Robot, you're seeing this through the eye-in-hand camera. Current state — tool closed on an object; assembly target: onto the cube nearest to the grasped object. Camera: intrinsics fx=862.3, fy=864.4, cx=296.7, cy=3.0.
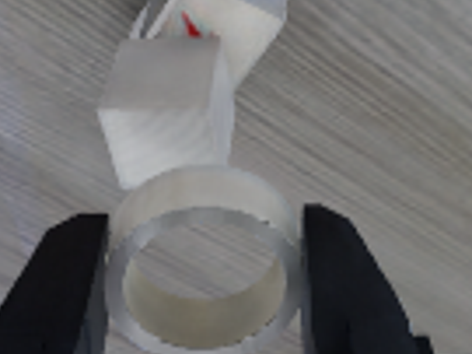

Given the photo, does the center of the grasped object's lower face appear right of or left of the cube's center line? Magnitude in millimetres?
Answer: right, 15 mm
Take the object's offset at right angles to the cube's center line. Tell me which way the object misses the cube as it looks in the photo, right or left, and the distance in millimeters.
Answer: Right, 15 millimeters
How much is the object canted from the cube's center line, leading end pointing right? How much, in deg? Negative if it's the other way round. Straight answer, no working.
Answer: -5
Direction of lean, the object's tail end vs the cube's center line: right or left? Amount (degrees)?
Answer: right, 5 degrees
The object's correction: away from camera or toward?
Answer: Away from the camera.
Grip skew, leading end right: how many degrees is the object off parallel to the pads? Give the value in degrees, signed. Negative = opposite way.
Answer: 0
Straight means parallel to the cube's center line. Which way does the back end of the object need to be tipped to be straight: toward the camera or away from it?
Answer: The back end needs to be tipped away from the camera.
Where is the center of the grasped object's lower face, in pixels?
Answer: [205, 241]
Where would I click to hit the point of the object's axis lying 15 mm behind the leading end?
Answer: [204, 288]
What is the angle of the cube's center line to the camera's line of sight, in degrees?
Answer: 45 degrees
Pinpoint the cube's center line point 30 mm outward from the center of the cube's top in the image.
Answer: [140, 239]
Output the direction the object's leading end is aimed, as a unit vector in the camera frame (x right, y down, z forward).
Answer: [-0.09, -0.39, 0.91]
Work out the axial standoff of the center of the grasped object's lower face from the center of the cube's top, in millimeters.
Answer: 38 mm
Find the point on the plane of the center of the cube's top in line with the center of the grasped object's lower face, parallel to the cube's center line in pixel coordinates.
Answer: [224, 126]
